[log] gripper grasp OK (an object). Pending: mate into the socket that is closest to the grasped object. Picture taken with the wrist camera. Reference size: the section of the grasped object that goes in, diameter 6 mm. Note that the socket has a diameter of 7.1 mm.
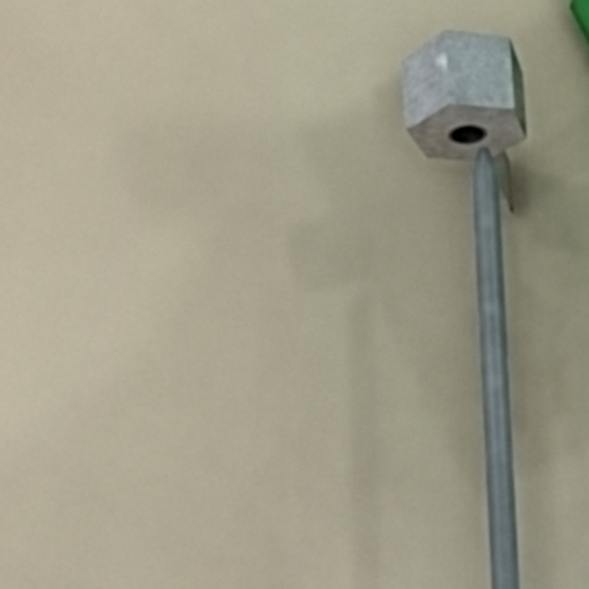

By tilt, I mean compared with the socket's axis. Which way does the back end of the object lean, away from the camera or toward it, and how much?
Toward the camera, 2 degrees.

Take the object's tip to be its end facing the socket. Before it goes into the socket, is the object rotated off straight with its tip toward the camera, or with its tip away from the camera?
It's rotated with its tip away from the camera.

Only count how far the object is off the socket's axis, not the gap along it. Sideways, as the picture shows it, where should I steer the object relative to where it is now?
Further left

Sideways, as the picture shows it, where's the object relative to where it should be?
Too far right
